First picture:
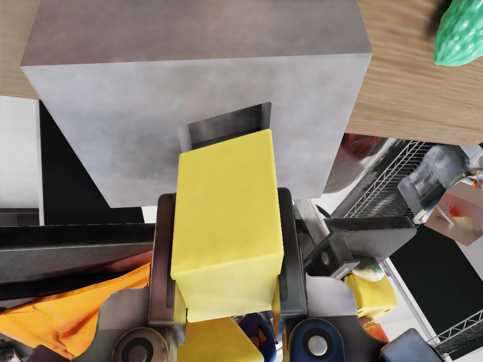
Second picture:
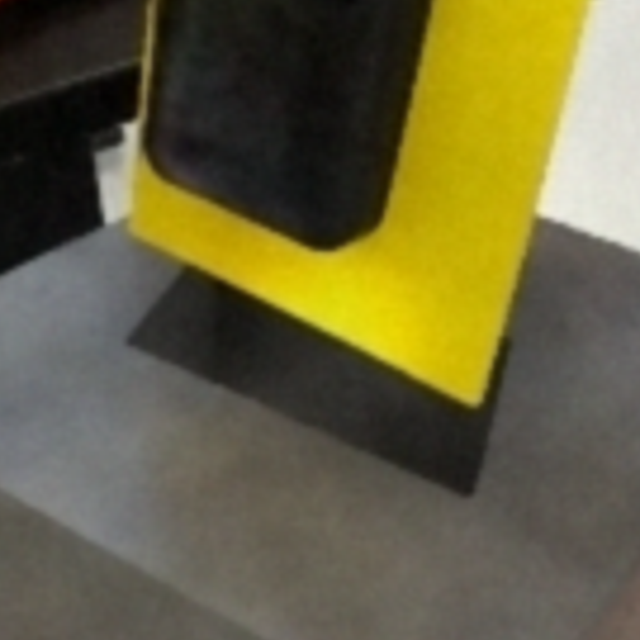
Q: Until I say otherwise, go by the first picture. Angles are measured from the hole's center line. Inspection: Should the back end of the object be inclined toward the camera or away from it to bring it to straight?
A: The back end should be inclined 5° away from the camera.

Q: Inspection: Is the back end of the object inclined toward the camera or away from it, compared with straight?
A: The back end is inclined 5° toward the camera.
